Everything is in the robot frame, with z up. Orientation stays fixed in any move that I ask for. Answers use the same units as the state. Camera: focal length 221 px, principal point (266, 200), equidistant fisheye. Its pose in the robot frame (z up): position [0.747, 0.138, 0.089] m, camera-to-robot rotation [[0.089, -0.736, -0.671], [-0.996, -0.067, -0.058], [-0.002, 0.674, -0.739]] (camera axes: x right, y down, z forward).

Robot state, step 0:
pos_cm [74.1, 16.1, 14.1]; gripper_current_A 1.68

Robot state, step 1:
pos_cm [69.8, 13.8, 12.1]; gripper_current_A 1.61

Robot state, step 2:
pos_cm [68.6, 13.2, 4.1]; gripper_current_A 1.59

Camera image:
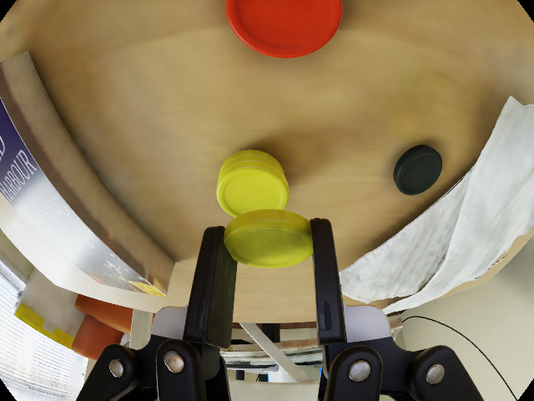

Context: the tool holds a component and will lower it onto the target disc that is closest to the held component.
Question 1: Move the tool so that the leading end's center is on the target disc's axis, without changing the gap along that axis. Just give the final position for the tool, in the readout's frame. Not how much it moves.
[68.3, 13.9, 4.1]

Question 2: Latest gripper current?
1.59 A

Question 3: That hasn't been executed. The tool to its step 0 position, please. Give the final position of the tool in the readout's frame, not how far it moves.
[74.1, 16.1, 14.1]
